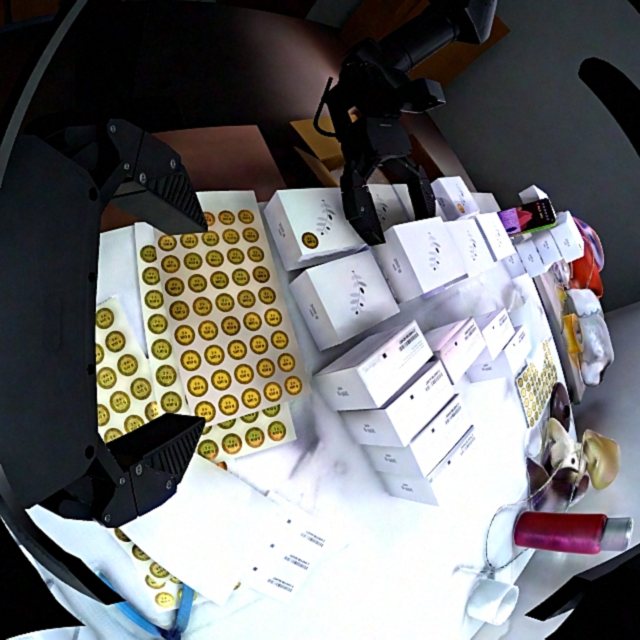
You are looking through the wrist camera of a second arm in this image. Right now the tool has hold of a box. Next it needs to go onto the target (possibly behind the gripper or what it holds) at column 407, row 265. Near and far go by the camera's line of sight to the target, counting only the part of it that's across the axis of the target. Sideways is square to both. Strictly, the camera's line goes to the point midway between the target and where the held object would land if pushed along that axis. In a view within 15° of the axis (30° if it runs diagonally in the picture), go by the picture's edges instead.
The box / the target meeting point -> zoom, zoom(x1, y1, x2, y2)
zoom(320, 180, 460, 320)
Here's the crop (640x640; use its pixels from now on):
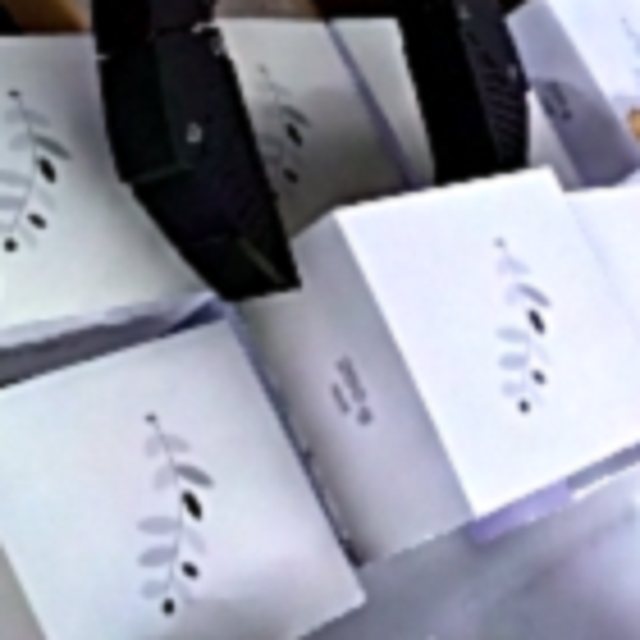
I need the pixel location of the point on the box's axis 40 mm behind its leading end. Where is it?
(503, 332)
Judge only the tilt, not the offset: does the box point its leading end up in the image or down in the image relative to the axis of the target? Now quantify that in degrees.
up, 1 deg
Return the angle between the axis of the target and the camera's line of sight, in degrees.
51 deg
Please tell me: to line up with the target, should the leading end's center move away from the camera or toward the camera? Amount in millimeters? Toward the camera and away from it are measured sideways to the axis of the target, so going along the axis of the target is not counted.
Hard to tell from this view: somewhere between 8.0 mm toward and 2.0 mm away. A closer look or another angle would help.
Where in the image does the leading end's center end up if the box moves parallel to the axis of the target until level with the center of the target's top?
(402, 389)
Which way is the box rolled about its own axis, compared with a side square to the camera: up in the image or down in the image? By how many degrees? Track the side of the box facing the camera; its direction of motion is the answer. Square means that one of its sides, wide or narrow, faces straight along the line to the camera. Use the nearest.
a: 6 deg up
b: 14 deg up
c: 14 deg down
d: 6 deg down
a
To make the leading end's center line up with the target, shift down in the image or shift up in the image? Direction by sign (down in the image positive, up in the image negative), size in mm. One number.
-0.4
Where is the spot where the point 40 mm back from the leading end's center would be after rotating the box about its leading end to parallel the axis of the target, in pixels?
(507, 328)
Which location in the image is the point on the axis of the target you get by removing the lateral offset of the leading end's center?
(410, 383)
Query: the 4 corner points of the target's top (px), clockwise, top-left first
(222, 285), (433, 239), (549, 481), (355, 569)
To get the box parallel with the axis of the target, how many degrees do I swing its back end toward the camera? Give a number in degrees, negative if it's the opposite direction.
-4
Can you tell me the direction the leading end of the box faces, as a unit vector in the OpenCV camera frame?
[-0.44, 0.23, 0.87]
